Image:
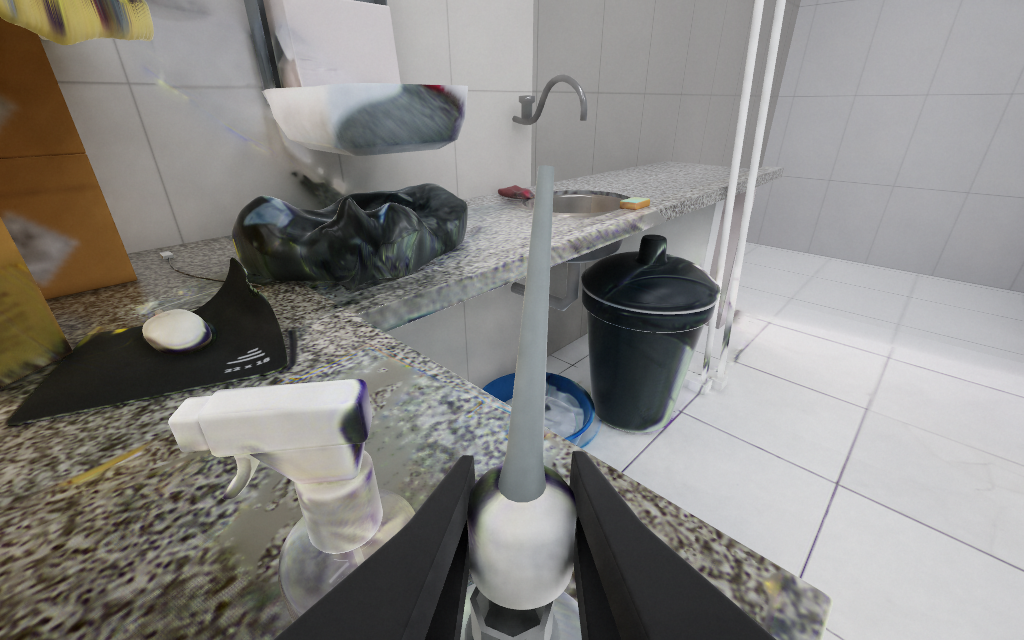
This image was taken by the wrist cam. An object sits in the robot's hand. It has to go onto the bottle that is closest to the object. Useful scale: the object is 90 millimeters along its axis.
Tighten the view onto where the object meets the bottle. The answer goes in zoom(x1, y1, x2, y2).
zoom(270, 200, 710, 640)
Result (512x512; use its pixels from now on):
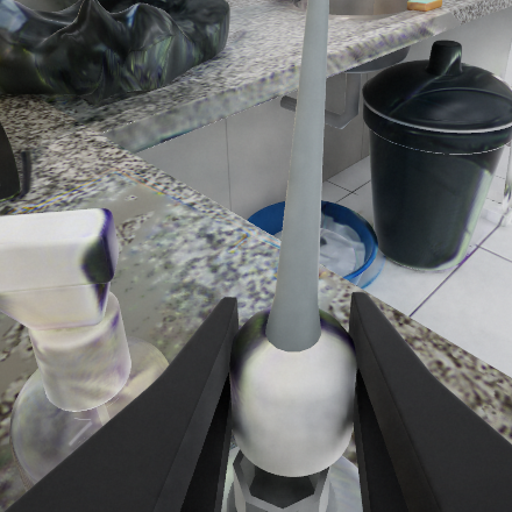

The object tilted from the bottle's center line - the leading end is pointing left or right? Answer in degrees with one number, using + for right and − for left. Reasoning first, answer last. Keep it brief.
Leading end at (292, 418)
50 mm back along its center line: (295, 208)
If it were straight, that would be at (294, 220)
The difference has a component of 0.7 px right
At about 5.93 px/mm, that's 0.7 / 5.93 = 0.1 mm
Its tail end leans asin(0.1 / 50) = 0° that way
Final answer: 0

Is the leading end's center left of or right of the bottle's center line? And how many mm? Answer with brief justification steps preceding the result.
Leading end at (292, 418), bottle at (281, 462)
Gap along the axis ≈ 6.4 mm
Pushed straight on, it lands at (291, 437)
Its miss has a component of 10.3 px right
Scale that way ≈ 4.77 px/mm
Offset = 10.3 / 4.77 = 2.2 mm
Final answer: right, 2.2 mm

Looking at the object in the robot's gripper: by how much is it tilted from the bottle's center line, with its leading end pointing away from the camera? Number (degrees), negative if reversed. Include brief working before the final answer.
Leading end at (292, 418)
50 mm back along its center line: (295, 208)
If it were straight, that would be at (294, 220)
The difference has a component of 13.3 px away from the camera
At about 3.42 px/mm, that's 13.3 / 3.42 = 3.9 mm
Its tail end leans asin(3.9 / 50) = 4° that way, so its leading end points towards the camera
Final answer: -4

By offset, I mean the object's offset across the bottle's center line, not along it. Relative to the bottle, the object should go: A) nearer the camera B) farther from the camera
A

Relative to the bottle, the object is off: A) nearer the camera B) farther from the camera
B
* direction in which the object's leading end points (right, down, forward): [0.00, 0.93, 0.38]
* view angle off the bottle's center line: 31 degrees
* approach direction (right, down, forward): [0.00, 0.89, 0.45]
